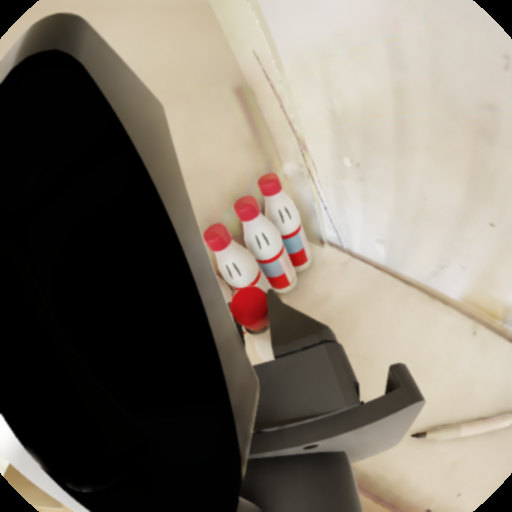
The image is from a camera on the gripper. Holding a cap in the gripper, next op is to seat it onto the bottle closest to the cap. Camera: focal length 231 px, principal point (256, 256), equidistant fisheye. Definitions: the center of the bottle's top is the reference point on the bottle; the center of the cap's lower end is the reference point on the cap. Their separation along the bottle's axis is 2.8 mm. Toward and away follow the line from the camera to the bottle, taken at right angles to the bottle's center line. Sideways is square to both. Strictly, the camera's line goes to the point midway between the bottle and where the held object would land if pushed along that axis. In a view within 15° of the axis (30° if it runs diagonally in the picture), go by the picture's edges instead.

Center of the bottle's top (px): (258, 319)
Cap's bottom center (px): (255, 310)
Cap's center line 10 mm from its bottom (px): (250, 306)
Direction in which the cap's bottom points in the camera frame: [0.28, 0.47, 0.84]
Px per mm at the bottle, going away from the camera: 1.3
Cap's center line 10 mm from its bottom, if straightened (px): (249, 303)
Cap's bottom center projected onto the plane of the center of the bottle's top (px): (256, 312)
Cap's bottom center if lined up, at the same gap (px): (256, 317)
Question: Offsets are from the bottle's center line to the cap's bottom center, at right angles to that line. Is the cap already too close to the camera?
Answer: No
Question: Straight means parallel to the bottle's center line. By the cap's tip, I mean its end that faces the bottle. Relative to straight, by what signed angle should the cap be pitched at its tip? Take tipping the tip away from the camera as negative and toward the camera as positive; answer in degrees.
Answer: +10°
